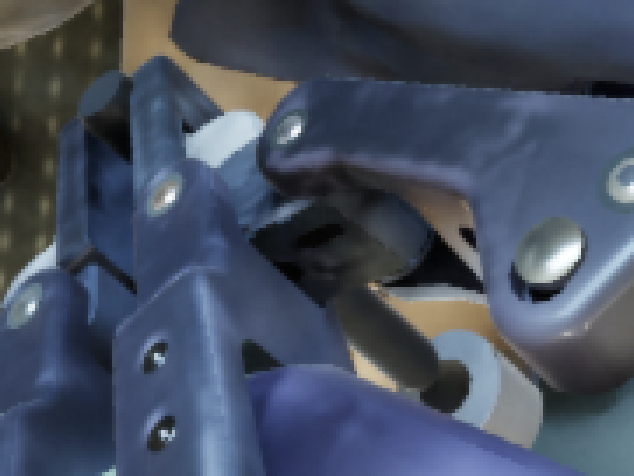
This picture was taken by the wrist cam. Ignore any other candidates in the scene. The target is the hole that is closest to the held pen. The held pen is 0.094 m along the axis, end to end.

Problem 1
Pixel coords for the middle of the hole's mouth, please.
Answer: [445, 387]
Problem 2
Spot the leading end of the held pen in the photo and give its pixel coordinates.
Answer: [422, 369]
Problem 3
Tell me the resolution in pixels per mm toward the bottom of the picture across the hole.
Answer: 5.2
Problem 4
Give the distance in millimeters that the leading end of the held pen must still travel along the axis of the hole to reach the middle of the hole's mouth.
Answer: 5.4 mm
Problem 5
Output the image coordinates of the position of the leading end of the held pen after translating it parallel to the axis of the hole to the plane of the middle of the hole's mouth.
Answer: [436, 382]
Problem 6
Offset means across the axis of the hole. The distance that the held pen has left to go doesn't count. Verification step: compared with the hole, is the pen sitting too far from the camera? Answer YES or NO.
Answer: YES
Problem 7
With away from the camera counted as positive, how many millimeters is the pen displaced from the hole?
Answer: 2.6 mm
